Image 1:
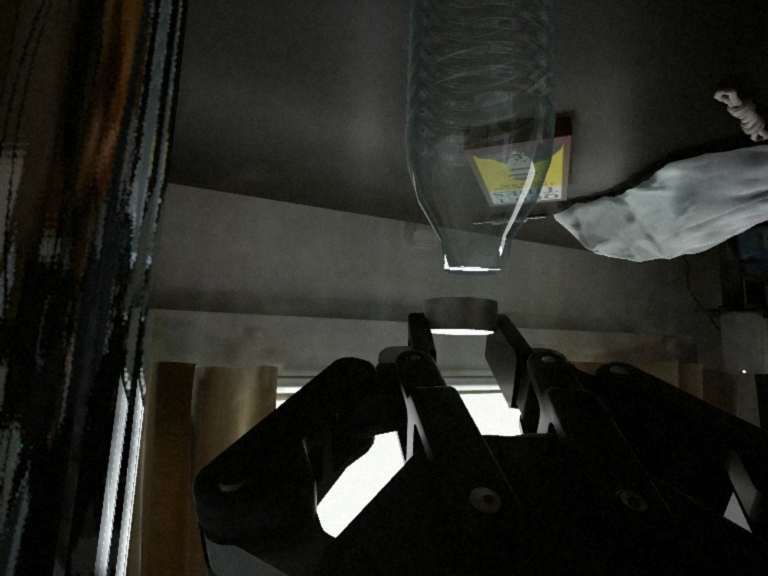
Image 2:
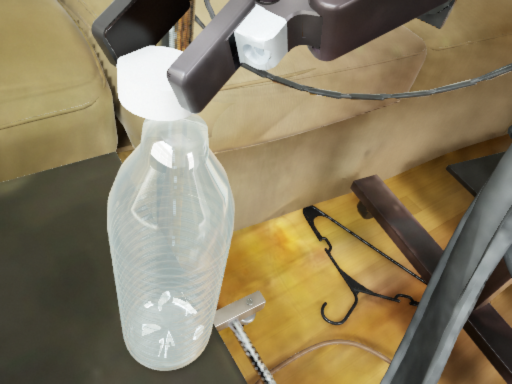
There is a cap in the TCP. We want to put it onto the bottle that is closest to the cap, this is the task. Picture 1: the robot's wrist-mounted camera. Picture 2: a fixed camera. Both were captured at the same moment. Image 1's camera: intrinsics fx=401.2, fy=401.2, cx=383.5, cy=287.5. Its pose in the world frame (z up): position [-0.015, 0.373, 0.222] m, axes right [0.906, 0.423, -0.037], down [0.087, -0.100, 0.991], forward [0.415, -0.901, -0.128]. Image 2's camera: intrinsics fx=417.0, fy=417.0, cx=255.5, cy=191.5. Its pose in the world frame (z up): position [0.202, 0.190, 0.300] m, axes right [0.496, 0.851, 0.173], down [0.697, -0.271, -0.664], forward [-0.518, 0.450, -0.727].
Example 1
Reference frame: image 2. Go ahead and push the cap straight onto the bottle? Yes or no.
No. Tilt the cap's tail end 2.2 degrees nearer to the camera, pivoting on its leading end. Move the cap 6.0 mm to the right and 1.6 mm nearer to the camera. Then slide it straight on.
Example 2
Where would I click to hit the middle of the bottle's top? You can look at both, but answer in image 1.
(475, 270)
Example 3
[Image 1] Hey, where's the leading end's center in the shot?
(460, 302)
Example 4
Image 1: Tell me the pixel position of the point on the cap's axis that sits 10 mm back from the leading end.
(459, 327)
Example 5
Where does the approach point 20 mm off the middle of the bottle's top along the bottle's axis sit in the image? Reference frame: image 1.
(475, 320)
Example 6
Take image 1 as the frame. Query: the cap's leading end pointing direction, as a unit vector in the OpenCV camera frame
[0.04, -0.98, 0.18]
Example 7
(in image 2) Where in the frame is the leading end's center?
(160, 96)
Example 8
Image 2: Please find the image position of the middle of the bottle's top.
(175, 127)
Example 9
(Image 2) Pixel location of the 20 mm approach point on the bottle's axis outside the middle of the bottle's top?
(177, 83)
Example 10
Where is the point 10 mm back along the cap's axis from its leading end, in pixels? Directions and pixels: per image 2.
(161, 72)
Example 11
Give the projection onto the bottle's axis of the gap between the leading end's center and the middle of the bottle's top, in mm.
13.0 mm
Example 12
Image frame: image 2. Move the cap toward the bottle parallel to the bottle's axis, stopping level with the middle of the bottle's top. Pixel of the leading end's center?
(160, 124)
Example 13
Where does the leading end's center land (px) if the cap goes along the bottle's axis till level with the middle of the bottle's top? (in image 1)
(460, 271)
